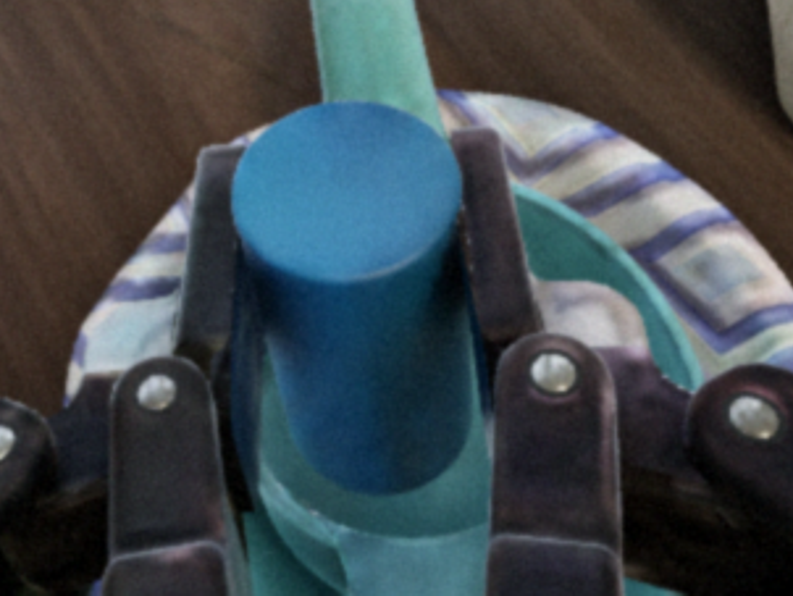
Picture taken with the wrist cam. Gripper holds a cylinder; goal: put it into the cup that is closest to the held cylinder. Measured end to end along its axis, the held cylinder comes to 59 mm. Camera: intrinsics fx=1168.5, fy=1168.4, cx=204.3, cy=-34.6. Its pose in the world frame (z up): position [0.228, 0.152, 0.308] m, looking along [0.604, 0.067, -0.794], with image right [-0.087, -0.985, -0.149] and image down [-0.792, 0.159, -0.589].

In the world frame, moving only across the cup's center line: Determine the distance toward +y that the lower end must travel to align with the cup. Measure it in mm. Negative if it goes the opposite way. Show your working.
Move to the right ≈ 9.2 mm, along [-0.15, -0.99, 0.00]
Move further from the camera ≈ 2.2 mm, along [0.99, -0.15, 0.00]
y: 9.2 × -0.99 + 2.2 × -0.15 = -9.4 mm
Final answer: -9.4

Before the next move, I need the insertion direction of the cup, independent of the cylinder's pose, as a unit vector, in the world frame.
[0.00, 0.00, -1.00]

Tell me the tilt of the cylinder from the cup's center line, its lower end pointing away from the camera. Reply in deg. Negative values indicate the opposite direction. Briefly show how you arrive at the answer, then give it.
If it were straight, the cylinder would be seen about 16° from end-on
It's seen about 28° from end-on
Its rear end leans 28 - 16 = 12° further from the camera, so its lower end points nearer to the camera
Final answer: -12

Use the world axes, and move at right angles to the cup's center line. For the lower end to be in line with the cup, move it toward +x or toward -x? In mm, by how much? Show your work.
Move to the right ≈ 9.2 mm, along [-0.15, -0.99, 0.00]
Move further from the camera ≈ 2.2 mm, along [0.99, -0.15, 0.00]
x: 9.2 × -0.15 + 2.2 × 0.99 = 0.8 mm
Final answer: 0.8 mm +x

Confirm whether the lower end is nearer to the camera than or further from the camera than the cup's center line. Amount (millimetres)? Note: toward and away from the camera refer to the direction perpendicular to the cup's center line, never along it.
2.2 mm nearer

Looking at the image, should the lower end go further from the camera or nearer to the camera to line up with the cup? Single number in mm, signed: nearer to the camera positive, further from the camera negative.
-2.2
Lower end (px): (379, 406)
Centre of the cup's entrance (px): (434, 406)
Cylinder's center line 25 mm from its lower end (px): (366, 323)
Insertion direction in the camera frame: [0.15, 0.59, 0.79]
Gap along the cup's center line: 7.3 mm
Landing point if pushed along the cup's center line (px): (380, 418)
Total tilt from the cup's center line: 12°
